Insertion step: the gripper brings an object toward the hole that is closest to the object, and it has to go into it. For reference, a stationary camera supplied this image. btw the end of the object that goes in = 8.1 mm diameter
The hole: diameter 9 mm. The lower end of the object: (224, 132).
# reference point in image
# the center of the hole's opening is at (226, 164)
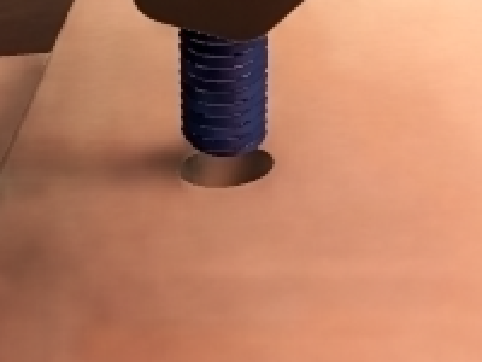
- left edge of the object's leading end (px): (180, 134)
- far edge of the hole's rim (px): (224, 145)
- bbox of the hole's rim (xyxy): [179, 145, 272, 185]
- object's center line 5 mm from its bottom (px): (223, 89)
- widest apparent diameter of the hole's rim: 94 px
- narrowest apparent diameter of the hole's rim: 40 px
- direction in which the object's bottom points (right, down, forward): [-0.04, 0.88, 0.47]
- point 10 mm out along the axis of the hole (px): (217, 67)
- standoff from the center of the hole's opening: 3.4 mm
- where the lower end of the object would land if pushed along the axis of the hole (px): (226, 165)
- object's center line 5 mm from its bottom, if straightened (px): (219, 83)
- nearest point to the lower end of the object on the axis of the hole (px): (223, 131)

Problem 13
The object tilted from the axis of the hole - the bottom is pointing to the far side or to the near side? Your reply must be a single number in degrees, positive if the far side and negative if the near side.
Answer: 13

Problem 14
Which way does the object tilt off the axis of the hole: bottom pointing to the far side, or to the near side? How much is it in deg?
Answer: 13 degrees to the far side

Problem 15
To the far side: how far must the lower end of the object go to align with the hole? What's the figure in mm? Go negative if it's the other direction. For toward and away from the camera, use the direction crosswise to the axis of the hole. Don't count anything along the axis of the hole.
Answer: 0.1

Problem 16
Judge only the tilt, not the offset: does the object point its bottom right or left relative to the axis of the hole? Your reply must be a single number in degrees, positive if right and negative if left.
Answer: -4
